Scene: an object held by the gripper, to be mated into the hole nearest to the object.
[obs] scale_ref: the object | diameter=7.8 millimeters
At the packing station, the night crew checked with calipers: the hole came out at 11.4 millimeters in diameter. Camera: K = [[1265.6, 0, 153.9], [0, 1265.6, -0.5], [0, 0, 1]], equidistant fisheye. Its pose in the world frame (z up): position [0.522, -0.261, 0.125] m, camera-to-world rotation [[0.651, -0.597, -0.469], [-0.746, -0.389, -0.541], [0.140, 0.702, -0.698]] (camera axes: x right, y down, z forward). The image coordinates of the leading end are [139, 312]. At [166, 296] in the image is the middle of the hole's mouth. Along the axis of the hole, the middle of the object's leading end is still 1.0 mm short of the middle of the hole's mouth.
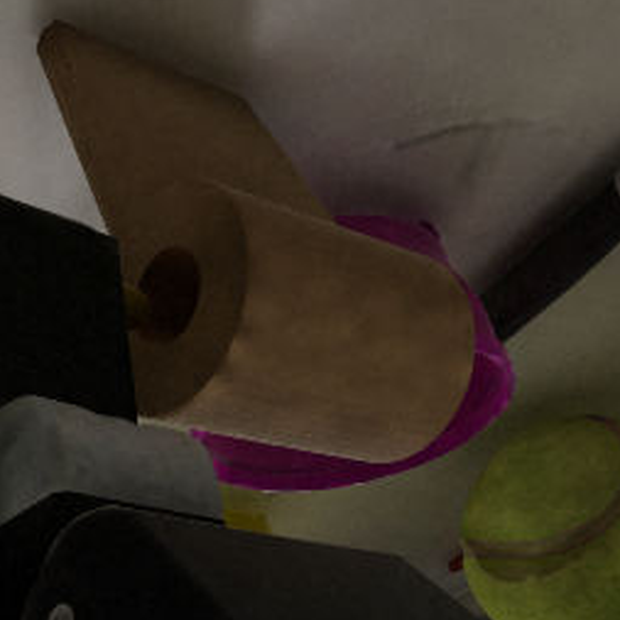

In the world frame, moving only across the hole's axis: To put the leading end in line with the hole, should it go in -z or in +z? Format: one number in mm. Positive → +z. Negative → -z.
0
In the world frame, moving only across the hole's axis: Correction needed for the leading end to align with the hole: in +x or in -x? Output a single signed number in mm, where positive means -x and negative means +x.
-4
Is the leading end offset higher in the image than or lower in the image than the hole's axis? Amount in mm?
2 mm lower
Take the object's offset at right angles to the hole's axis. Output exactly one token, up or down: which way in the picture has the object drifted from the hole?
down
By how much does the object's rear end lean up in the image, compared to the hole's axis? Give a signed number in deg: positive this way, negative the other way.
-1
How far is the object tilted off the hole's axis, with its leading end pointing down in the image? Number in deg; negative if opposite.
-1
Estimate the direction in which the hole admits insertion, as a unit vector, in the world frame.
[0.06, -1.00, 0.00]
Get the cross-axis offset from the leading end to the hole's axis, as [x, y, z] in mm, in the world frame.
[3.5, 0.2, -0.3]
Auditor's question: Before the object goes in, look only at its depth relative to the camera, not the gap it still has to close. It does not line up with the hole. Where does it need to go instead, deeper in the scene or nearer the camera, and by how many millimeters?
Nearer the camera, 3 mm
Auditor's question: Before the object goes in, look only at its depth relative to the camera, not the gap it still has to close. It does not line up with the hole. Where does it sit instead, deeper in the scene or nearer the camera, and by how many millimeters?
Deeper in the scene, 3 mm
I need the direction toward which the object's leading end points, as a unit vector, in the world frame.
[0.06, -1.00, -0.03]
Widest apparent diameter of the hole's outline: 104 px
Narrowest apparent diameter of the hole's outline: 62 px
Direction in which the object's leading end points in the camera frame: [0.78, 0.33, 0.53]
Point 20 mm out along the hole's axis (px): [10, 250]
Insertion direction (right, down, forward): [0.78, 0.35, 0.51]
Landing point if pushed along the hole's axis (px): [146, 314]
